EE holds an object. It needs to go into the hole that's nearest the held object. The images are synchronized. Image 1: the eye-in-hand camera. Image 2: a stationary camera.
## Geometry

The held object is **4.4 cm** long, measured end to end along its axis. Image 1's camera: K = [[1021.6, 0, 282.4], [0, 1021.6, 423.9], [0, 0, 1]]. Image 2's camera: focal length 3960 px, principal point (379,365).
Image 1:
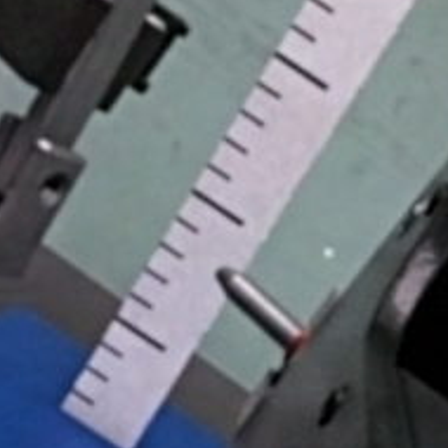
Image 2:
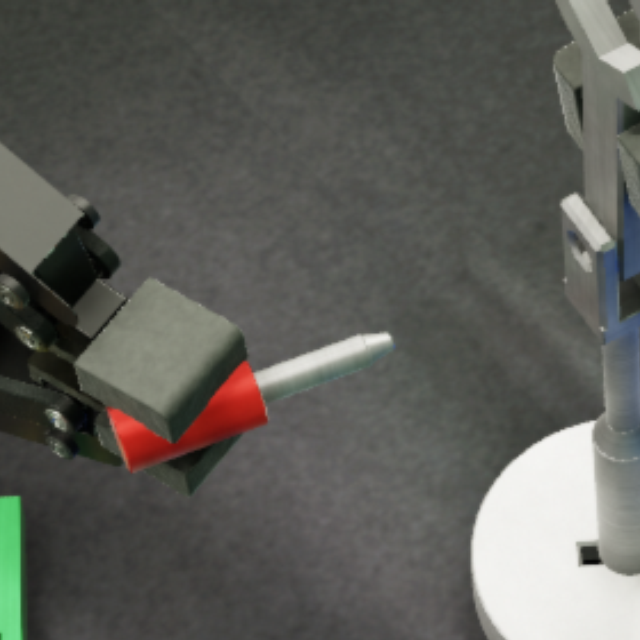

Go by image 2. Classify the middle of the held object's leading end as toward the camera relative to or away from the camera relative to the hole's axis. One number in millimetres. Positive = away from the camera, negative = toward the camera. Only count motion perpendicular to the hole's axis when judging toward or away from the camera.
-7
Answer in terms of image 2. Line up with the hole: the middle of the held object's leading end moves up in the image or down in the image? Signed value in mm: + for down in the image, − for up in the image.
1
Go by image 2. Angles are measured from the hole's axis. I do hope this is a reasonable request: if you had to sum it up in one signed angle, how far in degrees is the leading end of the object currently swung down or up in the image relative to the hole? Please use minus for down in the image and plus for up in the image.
-7.0°
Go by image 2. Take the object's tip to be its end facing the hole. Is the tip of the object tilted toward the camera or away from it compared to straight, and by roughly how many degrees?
Toward the camera, 5.5°
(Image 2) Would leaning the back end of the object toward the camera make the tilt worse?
No
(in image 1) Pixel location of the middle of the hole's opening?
(52,188)
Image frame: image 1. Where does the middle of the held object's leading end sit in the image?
(220,271)
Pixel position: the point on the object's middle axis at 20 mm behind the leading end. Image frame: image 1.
(298,342)
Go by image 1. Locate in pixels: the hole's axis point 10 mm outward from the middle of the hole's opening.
(90,220)
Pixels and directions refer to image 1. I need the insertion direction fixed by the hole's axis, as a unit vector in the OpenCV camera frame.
[-0.73, -0.62, 0.29]
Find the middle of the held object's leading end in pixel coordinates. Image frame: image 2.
(391,340)
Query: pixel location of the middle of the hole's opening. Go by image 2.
(580,250)
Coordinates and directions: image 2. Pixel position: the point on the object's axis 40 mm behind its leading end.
(141,431)
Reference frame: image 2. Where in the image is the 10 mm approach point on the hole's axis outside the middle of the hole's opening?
(524,279)
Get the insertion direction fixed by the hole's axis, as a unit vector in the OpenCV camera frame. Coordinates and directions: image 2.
[0.87, -0.45, 0.21]
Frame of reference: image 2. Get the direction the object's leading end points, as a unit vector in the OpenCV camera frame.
[0.93, -0.34, 0.12]
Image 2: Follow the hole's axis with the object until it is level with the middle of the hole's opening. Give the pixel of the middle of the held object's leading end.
(589,239)
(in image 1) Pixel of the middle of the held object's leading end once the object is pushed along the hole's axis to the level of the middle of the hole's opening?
(82,159)
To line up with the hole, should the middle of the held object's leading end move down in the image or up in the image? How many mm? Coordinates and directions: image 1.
Down, 7 mm
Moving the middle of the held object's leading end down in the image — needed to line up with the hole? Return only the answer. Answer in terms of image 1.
Yes
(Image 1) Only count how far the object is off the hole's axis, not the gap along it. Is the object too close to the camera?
No.
